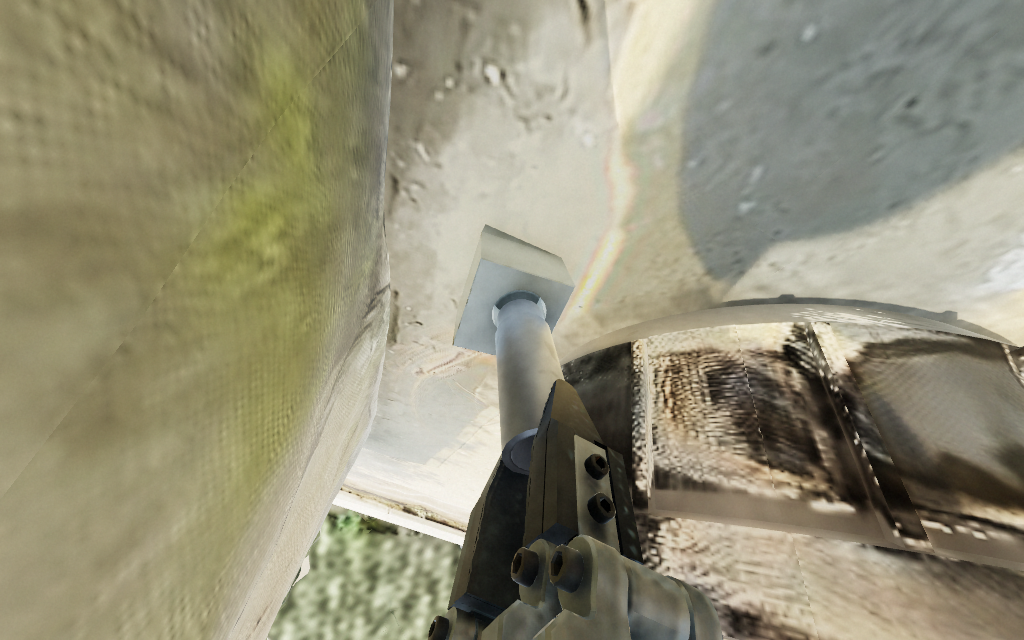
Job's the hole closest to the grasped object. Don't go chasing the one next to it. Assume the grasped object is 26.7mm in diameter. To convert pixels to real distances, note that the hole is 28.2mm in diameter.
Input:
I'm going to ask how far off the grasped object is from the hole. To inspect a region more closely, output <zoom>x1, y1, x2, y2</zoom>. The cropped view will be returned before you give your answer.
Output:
<zoom>420, 220, 660, 460</zoom>
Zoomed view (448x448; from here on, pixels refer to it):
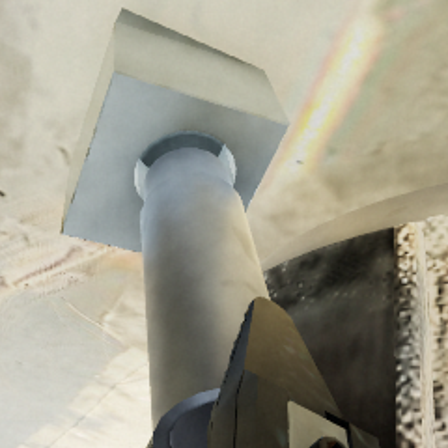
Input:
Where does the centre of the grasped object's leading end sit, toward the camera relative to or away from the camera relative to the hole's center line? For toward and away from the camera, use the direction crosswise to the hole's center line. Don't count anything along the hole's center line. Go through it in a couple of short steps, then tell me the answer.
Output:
Leading end at [186, 184], hole at [185, 175]
Gap along the axis ≈ 1.3 mm
Pushed straight in, it lands at [186, 182]
Its miss has a component of 6.2 px away from the camera
Scale that way ≈ 3.01 px/mm
Offset = 6.2 / 3.01 = 2.1 mm
Answer: Away
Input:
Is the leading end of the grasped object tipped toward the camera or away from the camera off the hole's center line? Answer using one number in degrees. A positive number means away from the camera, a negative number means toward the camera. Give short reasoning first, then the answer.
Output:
Leading end at [186, 184]
50 mm back along its center line: [209, 317]
If it were straight, that would be at [207, 313]
The difference has a component of 4.1 px away from the camera
At about 3.39 px/mm, that's 4.1 / 3.39 = 1.2 mm
Its tail end leans asin(1.2 / 50) = 1° that way, so its leading end points toward the camera
Answer: -1
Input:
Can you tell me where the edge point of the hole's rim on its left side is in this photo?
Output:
[134, 184]
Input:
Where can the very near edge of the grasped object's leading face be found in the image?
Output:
[180, 148]
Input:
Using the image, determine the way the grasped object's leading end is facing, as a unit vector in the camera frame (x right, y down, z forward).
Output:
[-0.07, -0.56, 0.82]
